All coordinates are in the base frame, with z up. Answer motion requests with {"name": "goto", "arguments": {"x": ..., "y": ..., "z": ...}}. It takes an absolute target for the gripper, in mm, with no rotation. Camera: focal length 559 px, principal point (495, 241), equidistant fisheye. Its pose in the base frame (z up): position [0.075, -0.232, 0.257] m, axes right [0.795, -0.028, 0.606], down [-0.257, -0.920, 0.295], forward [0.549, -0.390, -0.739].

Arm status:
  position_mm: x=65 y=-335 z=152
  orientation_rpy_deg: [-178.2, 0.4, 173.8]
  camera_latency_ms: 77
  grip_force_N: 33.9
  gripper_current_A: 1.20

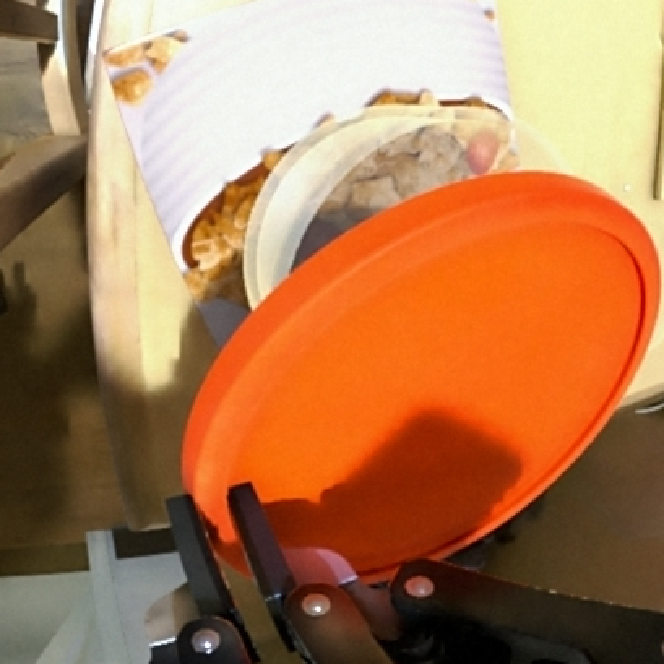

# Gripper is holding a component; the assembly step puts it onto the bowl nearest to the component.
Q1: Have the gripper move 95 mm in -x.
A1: {"name": "goto", "arguments": {"x": -30, "y": -335, "z": 152}}
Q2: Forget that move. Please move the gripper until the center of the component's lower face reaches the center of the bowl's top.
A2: {"name": "goto", "arguments": {"x": 103, "y": -330, "z": 98}}
